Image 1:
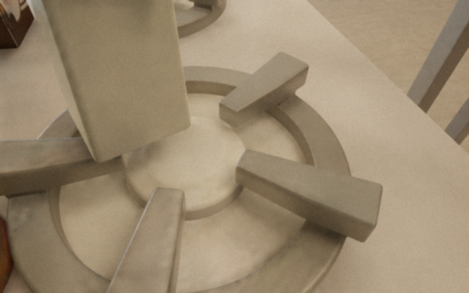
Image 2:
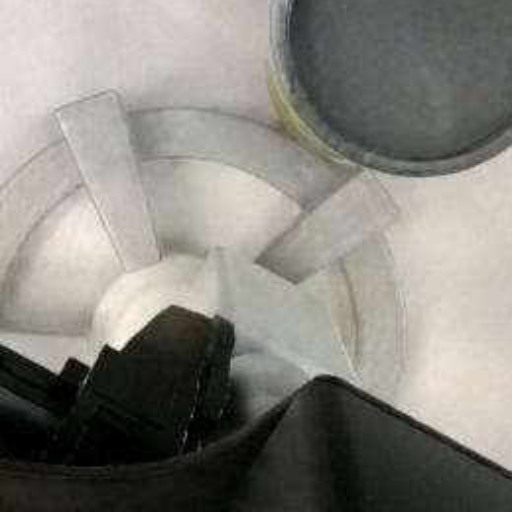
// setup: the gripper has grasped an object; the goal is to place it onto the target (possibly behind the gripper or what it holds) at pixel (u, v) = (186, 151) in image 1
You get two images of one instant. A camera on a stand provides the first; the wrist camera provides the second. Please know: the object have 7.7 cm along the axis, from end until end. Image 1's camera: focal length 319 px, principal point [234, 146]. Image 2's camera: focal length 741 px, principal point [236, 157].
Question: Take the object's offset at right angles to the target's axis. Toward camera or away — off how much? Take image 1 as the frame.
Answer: 7.1 mm away from the camera.

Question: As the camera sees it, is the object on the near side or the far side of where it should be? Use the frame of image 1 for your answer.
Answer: the far side

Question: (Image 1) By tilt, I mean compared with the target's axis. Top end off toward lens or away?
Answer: away

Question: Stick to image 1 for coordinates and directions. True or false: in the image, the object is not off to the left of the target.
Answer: False

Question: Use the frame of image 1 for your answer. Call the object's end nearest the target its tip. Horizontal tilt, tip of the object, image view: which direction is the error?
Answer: Left

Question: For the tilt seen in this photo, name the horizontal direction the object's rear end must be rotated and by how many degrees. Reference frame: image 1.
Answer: Left, 2°

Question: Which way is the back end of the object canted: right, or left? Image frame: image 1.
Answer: It's canted right.
